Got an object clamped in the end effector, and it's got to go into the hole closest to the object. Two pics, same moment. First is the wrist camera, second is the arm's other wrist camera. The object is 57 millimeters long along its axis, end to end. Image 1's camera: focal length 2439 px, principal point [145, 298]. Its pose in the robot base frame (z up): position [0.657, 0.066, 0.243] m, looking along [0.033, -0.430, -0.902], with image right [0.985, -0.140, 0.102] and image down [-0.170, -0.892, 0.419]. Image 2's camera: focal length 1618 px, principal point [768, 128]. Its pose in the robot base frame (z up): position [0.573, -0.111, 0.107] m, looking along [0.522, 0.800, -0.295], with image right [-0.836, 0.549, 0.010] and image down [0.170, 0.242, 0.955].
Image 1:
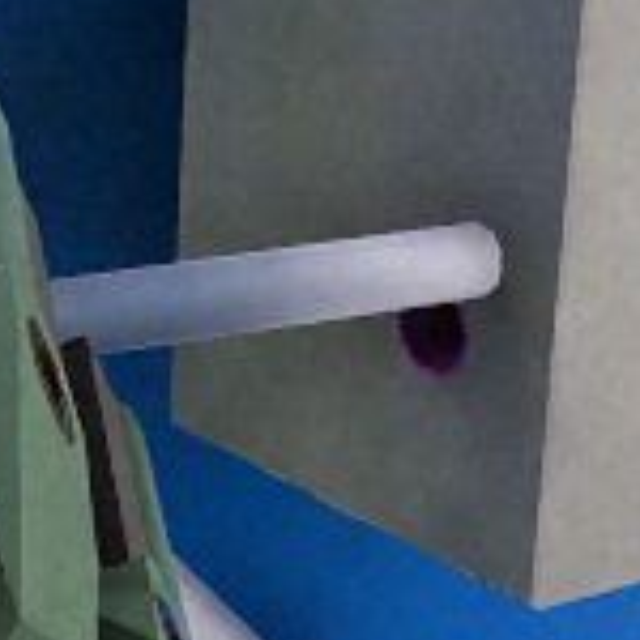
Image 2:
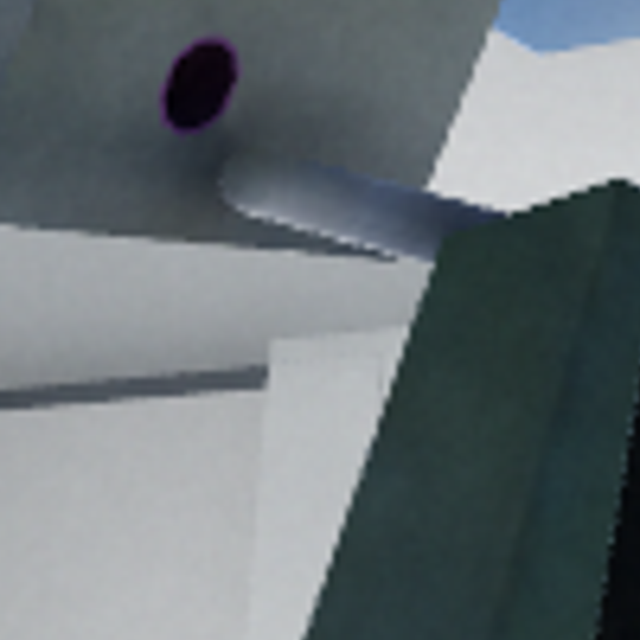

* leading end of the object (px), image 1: [488, 258]
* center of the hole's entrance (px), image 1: [431, 326]
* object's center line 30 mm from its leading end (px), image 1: [142, 302]
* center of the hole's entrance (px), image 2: [200, 85]
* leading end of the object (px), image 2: [238, 176]
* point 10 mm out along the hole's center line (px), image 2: [284, 126]
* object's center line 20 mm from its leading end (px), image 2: [413, 215]
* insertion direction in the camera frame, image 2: [-0.85, -0.36, 0.39]
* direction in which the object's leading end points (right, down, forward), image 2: [-0.89, -0.15, 0.43]
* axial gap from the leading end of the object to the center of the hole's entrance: 1.0 mm
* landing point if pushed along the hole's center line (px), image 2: [230, 172]
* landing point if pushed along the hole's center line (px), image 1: [497, 256]

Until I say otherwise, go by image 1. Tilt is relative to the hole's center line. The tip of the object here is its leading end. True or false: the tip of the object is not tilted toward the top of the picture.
True

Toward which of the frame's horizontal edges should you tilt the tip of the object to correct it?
Toward the top edge

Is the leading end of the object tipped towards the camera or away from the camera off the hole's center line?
towards

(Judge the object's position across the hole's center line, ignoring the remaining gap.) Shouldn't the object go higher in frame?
No

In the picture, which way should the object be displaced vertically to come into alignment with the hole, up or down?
Down

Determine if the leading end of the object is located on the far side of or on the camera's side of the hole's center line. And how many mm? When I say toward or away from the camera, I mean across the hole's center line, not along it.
camera's side, 9.6 mm

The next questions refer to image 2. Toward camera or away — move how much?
9.1 mm toward the camera.

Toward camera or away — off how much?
9.1 mm away from the camera.

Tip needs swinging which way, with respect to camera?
Toward the camera.

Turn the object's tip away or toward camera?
toward
